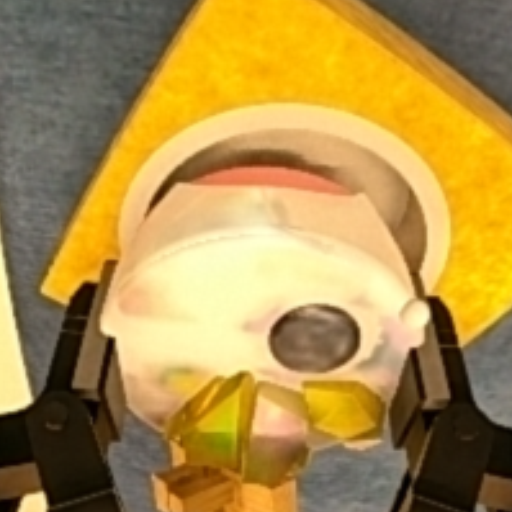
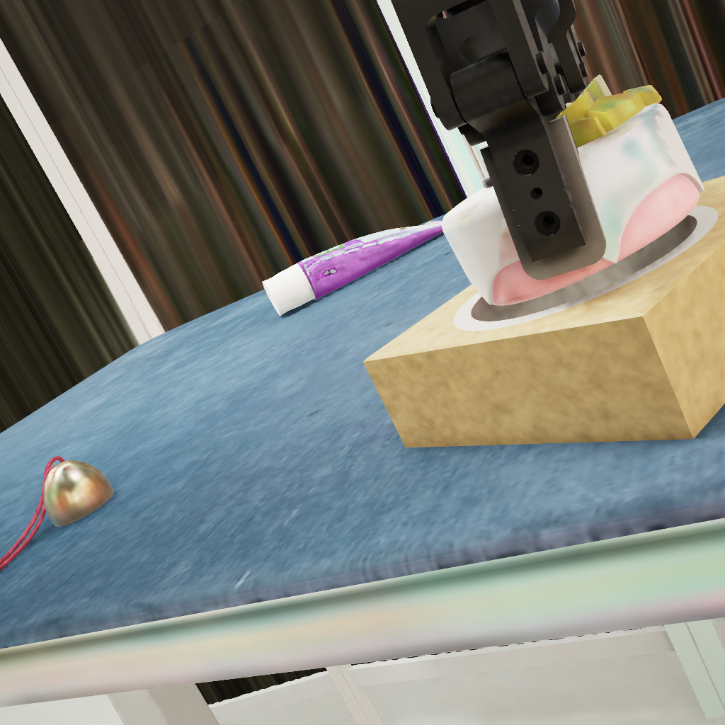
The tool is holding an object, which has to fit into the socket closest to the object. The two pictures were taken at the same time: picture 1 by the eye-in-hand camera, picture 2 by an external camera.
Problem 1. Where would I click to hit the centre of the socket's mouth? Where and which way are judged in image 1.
(284, 255)
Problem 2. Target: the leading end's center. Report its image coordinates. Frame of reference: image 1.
(261, 282)
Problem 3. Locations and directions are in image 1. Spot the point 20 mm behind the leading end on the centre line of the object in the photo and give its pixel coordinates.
(261, 339)
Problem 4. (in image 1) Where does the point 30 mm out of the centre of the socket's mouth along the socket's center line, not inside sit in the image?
(285, 348)
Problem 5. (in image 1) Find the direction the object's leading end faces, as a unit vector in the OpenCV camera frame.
[-0.03, -0.55, 0.83]
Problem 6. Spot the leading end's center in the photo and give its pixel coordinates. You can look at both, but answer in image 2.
(590, 251)
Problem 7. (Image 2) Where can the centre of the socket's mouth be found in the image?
(578, 266)
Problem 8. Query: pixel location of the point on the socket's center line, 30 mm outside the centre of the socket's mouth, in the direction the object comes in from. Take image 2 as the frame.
(540, 176)
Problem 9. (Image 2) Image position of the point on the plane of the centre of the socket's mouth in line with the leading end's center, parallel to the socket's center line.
(595, 264)
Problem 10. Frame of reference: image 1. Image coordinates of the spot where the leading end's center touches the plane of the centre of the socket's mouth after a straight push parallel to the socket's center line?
(261, 271)
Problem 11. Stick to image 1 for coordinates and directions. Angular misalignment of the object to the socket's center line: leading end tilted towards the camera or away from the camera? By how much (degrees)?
away, 4°
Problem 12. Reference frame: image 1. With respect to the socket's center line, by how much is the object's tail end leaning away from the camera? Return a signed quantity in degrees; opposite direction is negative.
-4
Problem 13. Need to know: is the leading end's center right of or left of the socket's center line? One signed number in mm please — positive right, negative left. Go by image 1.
-5.7
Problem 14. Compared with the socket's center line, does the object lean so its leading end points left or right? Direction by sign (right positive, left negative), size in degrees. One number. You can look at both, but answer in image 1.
-1
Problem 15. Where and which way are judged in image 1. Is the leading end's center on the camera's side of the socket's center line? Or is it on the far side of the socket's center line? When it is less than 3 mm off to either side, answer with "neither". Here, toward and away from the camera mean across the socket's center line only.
far side
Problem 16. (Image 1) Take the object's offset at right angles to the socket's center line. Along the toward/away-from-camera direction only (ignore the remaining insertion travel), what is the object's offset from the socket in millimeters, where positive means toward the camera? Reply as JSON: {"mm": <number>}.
{"mm": -5.4}
